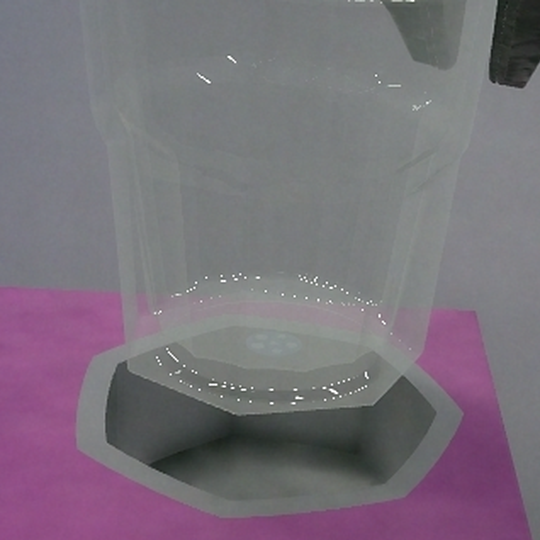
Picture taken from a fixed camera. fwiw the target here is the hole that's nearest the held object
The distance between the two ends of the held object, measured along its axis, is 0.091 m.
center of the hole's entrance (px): [270, 406]
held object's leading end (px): [273, 349]
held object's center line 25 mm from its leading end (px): [279, 246]
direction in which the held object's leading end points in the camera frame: [-0.15, 0.89, 0.43]
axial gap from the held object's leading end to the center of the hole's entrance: 15 mm
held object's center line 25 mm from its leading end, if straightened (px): [280, 249]
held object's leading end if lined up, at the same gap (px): [274, 351]
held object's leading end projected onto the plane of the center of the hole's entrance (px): [269, 404]
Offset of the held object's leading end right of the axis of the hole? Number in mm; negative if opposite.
0
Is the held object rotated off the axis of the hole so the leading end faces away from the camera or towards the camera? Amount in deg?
4° towards
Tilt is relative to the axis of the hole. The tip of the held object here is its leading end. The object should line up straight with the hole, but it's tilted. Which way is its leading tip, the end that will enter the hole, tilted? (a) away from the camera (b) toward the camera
b
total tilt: 4°
